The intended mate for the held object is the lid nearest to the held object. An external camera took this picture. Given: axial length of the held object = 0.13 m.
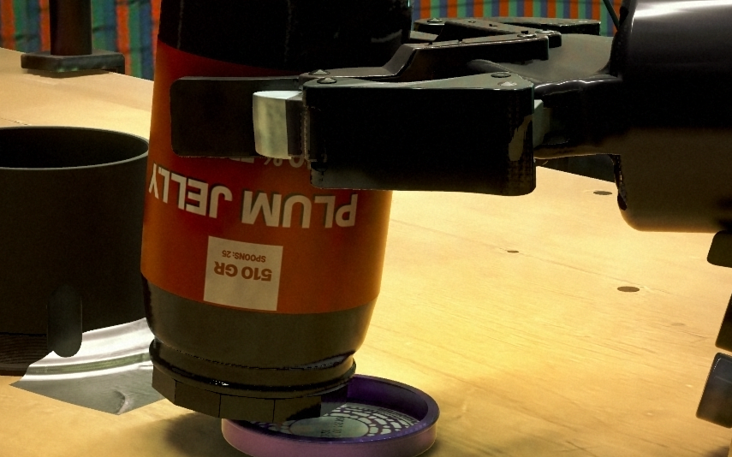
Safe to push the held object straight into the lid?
Not yet. Tilt the held object's upper end 5° left, pivoting on its lower end. Move the held object 24.2 mm right. Then push it straight in.

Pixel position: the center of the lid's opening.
(330, 405)

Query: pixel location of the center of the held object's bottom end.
(250, 387)

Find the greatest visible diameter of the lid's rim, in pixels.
197

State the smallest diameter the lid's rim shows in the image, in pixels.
63

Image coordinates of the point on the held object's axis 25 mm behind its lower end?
(258, 309)

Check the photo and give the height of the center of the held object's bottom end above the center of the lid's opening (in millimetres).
5.6

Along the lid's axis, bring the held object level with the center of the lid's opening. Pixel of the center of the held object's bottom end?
(250, 405)

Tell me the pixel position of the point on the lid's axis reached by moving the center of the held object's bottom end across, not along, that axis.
(330, 388)

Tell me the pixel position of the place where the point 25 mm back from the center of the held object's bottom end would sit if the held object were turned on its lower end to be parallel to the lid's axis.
(251, 308)
